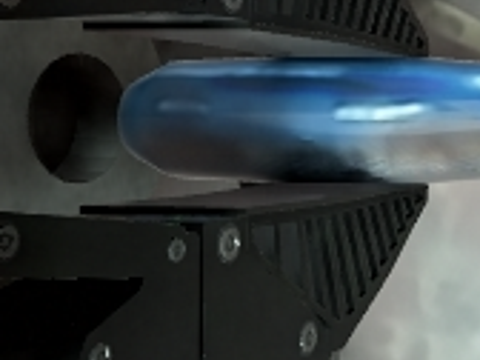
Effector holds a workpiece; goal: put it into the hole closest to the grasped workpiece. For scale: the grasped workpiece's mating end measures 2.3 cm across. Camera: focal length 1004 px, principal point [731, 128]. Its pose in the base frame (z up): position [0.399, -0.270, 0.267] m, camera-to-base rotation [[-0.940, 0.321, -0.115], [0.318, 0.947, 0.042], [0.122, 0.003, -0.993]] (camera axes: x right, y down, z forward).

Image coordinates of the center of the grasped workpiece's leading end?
[138, 118]
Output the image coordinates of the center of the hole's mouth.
[80, 118]
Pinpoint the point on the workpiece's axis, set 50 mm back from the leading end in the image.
[384, 122]
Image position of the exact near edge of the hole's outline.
[26, 117]
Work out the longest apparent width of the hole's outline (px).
132 px
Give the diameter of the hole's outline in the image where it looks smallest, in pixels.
101 px
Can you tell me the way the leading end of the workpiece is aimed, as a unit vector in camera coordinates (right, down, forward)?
[-1.00, -0.02, 0.08]
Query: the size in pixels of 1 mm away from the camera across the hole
4.0
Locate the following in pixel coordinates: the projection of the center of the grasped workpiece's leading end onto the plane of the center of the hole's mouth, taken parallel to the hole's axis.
[97, 118]
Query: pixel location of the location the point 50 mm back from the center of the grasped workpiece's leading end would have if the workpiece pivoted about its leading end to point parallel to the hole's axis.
[379, 121]
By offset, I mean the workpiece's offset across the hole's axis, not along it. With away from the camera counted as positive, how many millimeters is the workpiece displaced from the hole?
4 mm
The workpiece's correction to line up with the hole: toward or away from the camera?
Toward
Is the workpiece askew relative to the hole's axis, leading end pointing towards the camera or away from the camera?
towards
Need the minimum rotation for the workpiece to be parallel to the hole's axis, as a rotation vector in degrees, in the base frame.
[1, 2, 0]
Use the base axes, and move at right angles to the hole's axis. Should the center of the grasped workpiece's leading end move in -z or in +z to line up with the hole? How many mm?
+z, 4 mm
